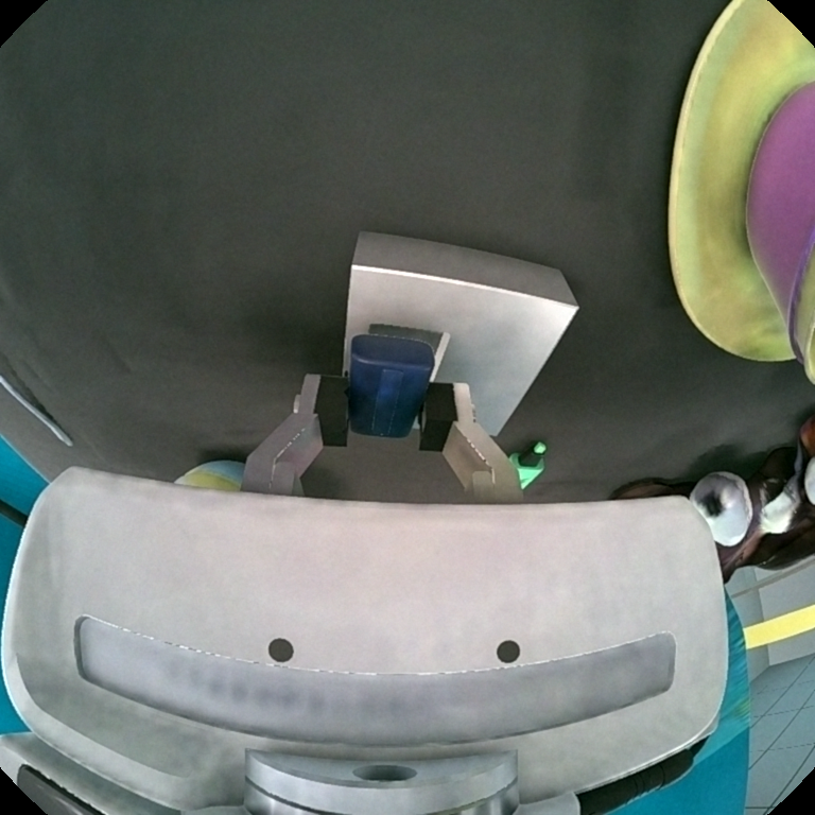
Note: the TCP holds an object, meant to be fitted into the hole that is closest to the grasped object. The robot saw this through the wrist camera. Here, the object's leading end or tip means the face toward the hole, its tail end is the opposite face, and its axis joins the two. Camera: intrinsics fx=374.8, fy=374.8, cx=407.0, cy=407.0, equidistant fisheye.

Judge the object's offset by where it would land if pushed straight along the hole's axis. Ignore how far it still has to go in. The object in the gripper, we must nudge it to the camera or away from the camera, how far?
Away from the camera, 3.4 mm.
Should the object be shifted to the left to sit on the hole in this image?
No
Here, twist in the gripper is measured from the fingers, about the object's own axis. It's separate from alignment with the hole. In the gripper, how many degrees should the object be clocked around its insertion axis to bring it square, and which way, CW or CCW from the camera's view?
3° CCW
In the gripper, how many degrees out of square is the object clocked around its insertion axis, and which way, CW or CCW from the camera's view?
3° CW
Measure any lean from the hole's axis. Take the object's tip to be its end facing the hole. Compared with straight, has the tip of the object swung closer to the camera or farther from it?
farther
